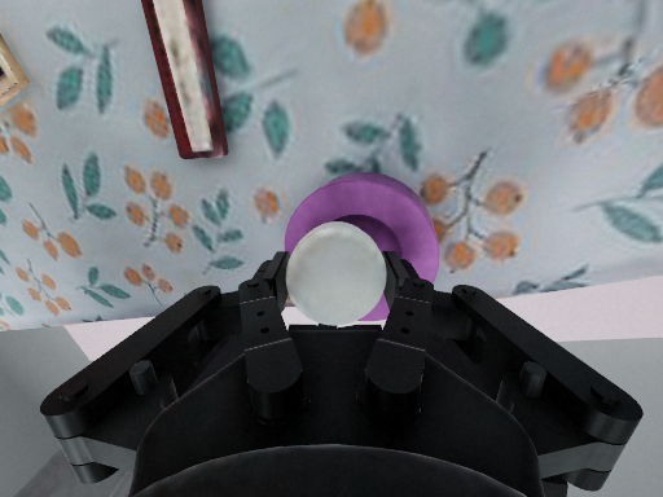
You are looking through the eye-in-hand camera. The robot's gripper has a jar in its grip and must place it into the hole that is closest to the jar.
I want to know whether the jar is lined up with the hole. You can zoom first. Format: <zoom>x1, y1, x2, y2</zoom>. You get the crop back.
<zoom>250, 150, 490, 390</zoom>
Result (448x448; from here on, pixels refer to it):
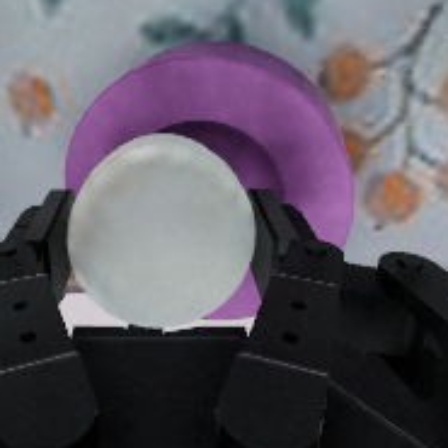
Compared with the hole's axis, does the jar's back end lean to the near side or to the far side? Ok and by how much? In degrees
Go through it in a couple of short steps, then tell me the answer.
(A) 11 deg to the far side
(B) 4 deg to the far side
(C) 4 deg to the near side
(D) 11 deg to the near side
If it were straight, the jar would be seen about 30° from end-on
It's seen about 19° from end-on
Its back end leans 30 - 19 = 11° to the near side, so its leading end points to the far side
Answer: D
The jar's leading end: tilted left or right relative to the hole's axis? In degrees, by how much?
9 deg left
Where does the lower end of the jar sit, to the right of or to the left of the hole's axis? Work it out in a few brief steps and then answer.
Leading end at (160, 208), hole at (199, 203)
Gap along the axis ≈ 6.9 mm
Pushed straight in, it lands at (164, 199)
Its miss has a component of 33.0 px left
Scale that way ≈ 2.87 px/mm
Offset = 33.0 / 2.87 = 11.5 mm
Answer: Left
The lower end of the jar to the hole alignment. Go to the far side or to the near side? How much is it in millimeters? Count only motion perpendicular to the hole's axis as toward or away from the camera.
4.2 mm to the near side
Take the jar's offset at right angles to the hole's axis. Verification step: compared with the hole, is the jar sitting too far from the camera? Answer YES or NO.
YES
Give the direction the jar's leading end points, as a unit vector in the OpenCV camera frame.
[0.03, -0.28, 0.96]
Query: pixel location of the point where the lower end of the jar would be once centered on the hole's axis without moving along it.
(195, 212)
